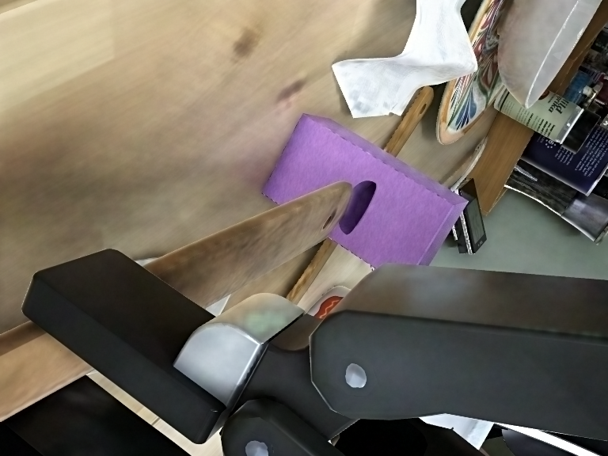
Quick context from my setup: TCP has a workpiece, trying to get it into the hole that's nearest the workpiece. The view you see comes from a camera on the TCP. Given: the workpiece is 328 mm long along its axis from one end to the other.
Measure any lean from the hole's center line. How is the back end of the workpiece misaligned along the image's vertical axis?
Tilted down

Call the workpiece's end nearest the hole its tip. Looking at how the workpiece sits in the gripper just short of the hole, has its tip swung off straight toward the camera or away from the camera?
Its tip has swung 2° away from the camera.

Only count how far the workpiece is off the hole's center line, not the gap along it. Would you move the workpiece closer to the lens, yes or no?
No

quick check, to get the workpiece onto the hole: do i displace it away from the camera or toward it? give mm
away from the camera, 7.5 mm

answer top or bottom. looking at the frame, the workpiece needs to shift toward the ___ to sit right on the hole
bottom

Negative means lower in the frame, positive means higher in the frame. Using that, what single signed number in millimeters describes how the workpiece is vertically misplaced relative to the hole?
+1.1 mm
